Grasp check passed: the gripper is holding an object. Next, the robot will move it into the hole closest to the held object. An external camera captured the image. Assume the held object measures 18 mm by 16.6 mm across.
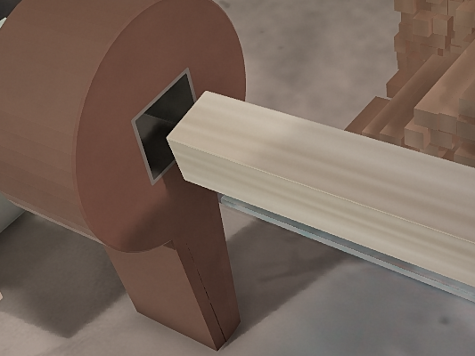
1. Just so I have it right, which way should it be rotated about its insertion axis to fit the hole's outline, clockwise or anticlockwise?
Clockwise
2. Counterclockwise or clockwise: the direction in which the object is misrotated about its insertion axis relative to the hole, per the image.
counterclockwise
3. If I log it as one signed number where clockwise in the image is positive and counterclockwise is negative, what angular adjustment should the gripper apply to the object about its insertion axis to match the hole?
7.3°
